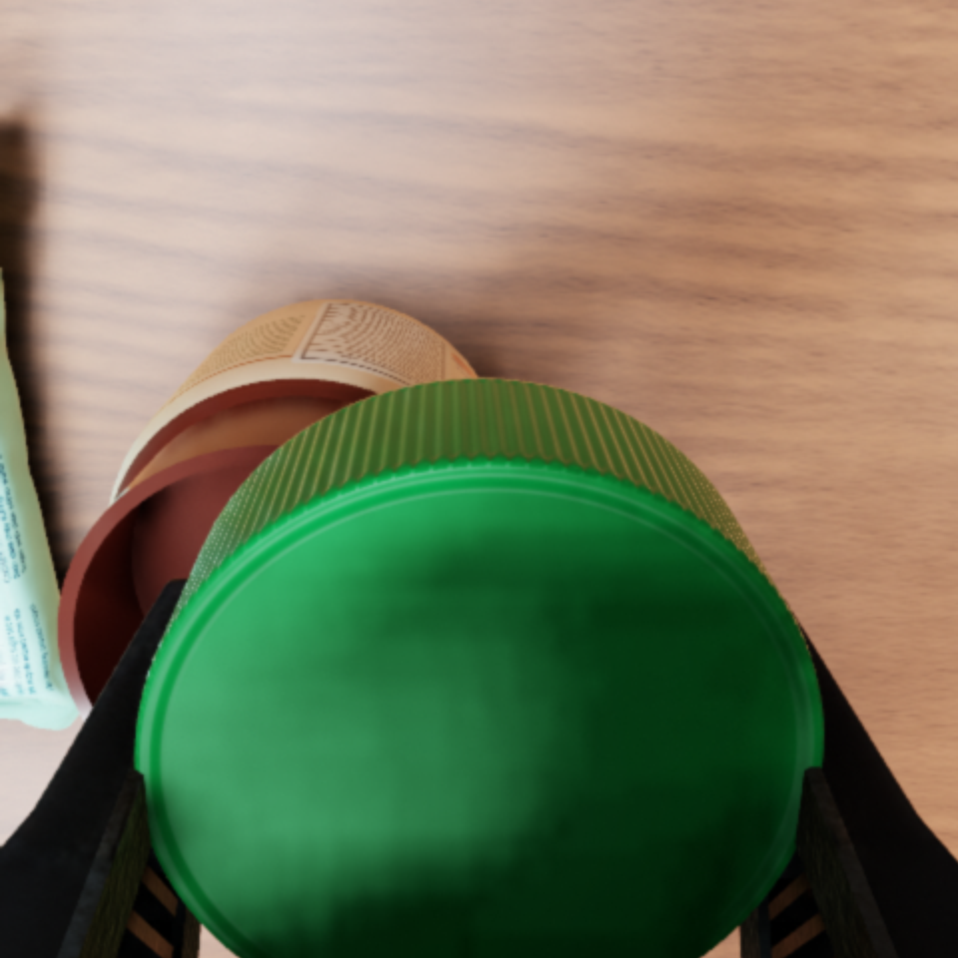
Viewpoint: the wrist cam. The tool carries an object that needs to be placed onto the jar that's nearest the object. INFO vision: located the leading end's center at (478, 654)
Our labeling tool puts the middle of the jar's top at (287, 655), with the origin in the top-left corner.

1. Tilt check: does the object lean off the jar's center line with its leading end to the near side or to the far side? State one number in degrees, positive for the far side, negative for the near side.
0
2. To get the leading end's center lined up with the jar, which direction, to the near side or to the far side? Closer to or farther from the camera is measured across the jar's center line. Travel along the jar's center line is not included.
far side
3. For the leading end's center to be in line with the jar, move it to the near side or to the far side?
far side
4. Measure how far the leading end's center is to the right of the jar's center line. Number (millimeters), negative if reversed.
23
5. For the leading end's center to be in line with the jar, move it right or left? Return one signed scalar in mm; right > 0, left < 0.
-23
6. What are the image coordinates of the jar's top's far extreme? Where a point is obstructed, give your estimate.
(272, 832)
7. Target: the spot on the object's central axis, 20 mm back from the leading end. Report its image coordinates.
(485, 757)
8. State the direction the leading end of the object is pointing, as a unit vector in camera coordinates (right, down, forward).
[-0.06, -0.38, 0.92]
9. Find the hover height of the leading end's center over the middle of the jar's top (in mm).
13 mm
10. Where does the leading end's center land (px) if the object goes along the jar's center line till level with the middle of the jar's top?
(475, 601)
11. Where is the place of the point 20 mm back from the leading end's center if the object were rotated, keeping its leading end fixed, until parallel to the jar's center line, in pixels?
(483, 757)
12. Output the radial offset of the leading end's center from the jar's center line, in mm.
26 mm
